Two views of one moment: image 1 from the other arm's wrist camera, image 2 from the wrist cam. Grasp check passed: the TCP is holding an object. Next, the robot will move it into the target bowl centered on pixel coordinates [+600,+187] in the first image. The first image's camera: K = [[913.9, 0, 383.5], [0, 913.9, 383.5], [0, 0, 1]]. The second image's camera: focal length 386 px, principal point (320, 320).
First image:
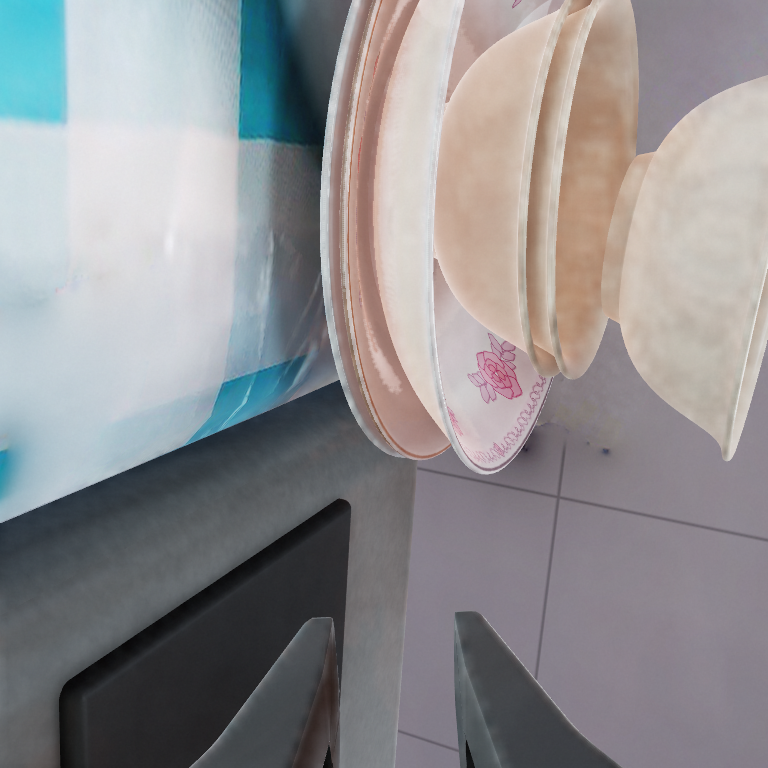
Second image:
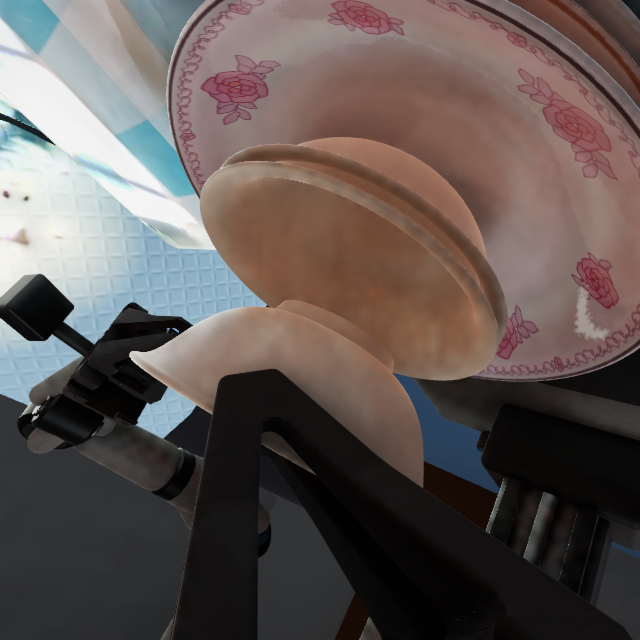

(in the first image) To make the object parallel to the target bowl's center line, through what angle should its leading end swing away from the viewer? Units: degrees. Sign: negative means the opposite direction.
-2

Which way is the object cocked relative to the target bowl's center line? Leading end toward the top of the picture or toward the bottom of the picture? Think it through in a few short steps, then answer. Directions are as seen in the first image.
Leading end at (624, 237)
30 mm back along its center line: (729, 253)
If it were straight, that would be at (731, 246)
The difference has a component of 7.3 px toward the bottom of the picture
At about 3.57 px/mm, that's 7.3 / 3.57 = 2.0 mm
Its tail end leans asin(2.0 / 30) = 4° that way, so its leading end points toward the top of the picture
So: up
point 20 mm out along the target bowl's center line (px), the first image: (669, 191)
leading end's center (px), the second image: (336, 335)
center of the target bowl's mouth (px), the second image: (333, 294)
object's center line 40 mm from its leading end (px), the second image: (284, 429)
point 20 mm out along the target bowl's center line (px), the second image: (306, 339)
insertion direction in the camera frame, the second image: [0.49, -0.81, 0.33]
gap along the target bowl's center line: 9.2 mm
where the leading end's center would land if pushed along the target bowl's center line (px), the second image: (347, 315)
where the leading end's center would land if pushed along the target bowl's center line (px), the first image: (594, 234)
